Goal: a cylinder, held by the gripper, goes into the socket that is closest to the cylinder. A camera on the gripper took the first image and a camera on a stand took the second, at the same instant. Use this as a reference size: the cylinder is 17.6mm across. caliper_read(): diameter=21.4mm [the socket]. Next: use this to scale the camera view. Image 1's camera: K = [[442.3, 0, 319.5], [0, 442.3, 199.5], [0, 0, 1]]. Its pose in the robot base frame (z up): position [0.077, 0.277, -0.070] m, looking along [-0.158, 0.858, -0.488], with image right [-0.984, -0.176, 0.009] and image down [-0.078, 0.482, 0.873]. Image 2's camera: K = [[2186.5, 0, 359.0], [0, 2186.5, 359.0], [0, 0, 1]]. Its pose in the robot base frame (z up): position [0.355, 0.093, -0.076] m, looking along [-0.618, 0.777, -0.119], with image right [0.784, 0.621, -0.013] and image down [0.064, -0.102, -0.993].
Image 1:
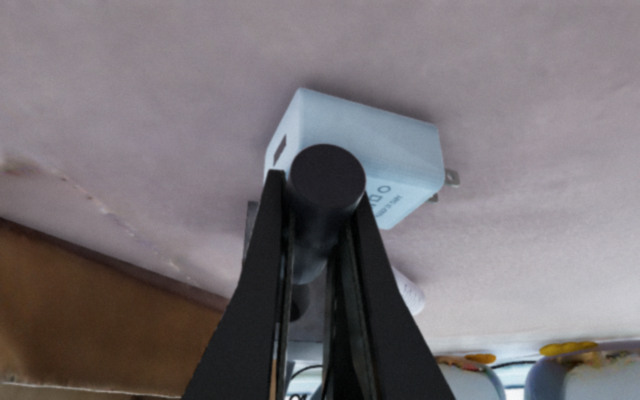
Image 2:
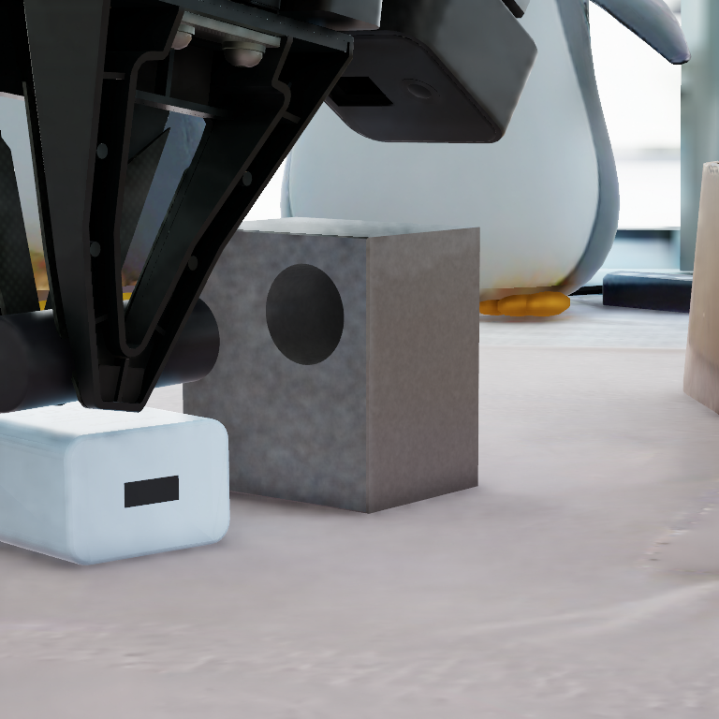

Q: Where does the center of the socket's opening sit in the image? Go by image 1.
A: (283, 295)
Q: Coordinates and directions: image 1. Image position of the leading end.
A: (297, 258)
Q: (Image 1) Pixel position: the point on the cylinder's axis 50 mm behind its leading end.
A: (328, 175)
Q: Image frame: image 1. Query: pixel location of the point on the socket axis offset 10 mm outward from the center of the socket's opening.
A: (286, 287)
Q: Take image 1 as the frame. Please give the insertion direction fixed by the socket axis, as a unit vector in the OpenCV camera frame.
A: [-0.18, 0.48, 0.86]
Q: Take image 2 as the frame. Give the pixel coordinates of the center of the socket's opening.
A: (304, 314)
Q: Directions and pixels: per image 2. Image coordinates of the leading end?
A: (189, 337)
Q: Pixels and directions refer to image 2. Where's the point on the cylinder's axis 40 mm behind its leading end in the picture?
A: (39, 359)
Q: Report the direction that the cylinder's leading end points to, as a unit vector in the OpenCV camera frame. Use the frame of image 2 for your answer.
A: [0.63, -0.11, 0.77]
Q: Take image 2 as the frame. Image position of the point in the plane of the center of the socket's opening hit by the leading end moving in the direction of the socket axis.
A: (301, 321)
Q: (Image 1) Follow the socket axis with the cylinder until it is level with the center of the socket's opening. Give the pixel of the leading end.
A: (285, 291)
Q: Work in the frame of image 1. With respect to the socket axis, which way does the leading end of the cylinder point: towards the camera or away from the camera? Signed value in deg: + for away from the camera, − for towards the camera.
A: -1
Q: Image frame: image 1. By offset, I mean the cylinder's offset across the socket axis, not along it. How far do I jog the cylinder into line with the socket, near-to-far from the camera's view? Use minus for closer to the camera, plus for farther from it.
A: -2 mm
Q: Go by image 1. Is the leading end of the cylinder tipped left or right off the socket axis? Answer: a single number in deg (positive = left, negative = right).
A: 0
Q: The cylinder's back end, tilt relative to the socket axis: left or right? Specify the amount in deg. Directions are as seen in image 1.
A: 0°
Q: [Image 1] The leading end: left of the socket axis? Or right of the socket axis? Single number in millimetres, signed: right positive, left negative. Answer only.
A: 0
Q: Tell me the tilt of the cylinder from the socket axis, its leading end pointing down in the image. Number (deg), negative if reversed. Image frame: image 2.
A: 0
